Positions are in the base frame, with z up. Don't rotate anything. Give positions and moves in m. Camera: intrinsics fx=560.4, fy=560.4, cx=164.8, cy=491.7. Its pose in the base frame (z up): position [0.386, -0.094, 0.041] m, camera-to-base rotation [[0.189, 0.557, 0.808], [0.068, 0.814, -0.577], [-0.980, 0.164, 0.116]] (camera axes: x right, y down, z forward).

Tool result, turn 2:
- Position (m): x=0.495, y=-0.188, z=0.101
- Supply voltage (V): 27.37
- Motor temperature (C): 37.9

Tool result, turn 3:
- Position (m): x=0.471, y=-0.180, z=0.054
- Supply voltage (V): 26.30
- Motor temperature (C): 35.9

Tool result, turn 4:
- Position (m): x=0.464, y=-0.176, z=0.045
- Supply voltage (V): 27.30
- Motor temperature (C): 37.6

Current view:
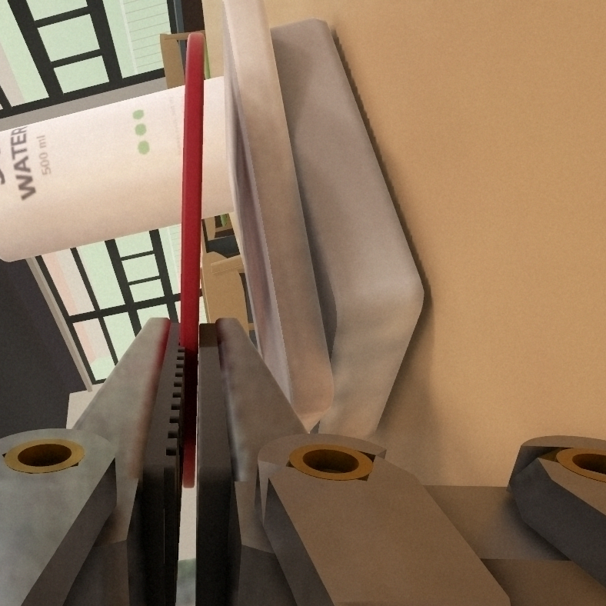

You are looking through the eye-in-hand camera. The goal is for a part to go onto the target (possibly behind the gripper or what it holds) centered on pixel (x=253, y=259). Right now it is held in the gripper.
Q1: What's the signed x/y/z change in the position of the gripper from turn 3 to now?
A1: x=-0.007, y=0.004, z=-0.009
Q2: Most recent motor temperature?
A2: 37.6 C
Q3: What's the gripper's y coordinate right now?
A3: -0.176 m
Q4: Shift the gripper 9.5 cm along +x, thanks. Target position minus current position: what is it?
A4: x=0.095, y=0.000, z=0.000
